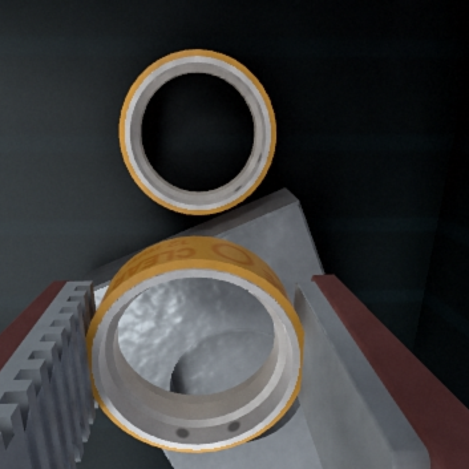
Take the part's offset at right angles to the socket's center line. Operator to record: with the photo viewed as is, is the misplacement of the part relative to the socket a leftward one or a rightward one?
Leftward
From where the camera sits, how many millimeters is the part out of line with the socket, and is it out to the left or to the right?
7.4 mm, to the left
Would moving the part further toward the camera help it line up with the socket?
No
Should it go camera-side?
No.
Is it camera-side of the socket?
Yes.
